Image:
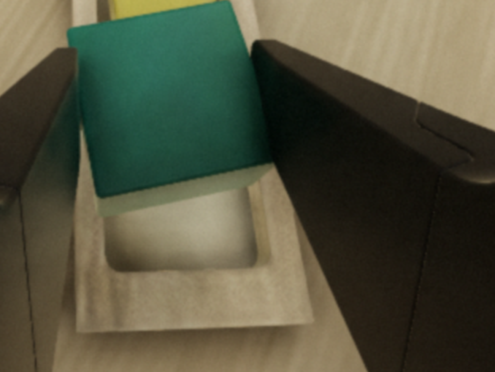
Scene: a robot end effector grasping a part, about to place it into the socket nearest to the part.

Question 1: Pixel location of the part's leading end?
[158, 125]
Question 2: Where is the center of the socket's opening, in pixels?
[181, 182]
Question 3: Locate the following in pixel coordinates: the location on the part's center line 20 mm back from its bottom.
[167, 96]
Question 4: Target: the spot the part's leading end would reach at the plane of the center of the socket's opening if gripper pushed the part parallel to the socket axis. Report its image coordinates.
[147, 152]
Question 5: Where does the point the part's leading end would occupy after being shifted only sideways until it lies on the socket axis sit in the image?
[197, 159]
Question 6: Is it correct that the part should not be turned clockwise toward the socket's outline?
No
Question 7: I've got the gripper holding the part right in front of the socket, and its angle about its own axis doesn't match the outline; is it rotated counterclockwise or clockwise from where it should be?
It's rotated 9° counterclockwise from where it should be.
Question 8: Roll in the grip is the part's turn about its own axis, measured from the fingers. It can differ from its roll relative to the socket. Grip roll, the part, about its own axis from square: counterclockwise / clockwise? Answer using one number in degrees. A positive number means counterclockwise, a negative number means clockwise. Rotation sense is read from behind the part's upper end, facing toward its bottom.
9
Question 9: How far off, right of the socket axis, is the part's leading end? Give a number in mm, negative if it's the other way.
-8.0
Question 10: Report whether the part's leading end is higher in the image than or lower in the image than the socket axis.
Higher
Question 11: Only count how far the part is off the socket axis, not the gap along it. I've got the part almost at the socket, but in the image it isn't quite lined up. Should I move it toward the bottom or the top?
bottom
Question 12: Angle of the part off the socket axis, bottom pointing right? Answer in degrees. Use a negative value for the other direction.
1
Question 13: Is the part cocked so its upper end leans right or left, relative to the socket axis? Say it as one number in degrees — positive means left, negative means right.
1
